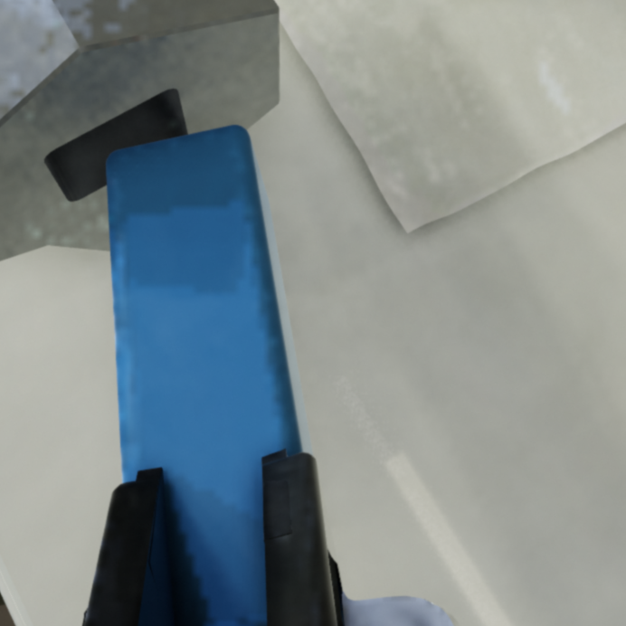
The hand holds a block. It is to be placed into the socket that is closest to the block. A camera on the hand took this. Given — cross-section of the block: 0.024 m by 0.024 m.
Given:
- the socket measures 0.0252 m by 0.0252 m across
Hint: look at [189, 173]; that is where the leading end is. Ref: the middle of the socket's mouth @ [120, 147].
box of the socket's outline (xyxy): [40, 84, 189, 204]
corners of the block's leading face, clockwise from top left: [102, 147], [244, 116], [267, 196], [140, 224]
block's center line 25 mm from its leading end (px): [204, 300]
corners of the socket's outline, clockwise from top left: [40, 156], [176, 84], [189, 139], [70, 204]
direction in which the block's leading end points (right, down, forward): [-0.16, -0.76, 0.63]
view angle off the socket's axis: 67°
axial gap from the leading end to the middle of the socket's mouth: 12.0 mm
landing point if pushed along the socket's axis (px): [156, 118]
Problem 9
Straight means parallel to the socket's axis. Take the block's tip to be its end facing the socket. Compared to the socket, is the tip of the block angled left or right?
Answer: Right.
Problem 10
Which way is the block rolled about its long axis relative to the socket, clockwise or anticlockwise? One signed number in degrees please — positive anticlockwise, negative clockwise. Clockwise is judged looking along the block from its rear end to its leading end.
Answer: 3
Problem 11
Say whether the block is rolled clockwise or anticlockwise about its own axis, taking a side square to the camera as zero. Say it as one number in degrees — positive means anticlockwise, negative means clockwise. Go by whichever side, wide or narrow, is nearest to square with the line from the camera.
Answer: 9
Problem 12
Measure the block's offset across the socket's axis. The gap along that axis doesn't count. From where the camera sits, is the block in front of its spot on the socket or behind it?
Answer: in front
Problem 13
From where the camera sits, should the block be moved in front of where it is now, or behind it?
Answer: behind
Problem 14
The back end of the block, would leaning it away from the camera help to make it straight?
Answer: Yes
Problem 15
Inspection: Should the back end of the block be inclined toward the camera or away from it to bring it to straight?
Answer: The back end should be inclined 19° away from the camera.
